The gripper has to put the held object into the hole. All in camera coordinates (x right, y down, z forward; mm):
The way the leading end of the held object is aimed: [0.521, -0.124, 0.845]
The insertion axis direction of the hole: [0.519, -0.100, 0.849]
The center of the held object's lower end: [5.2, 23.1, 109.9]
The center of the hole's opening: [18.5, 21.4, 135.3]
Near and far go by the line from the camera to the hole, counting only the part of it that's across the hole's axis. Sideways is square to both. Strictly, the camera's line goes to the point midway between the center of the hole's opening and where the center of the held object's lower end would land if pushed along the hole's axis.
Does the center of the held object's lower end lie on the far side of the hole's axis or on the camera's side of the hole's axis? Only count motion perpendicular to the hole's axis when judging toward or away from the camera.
camera's side
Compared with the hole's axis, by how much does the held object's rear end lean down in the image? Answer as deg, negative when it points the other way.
1
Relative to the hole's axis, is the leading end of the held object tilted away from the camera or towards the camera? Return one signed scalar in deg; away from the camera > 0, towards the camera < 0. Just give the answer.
-1
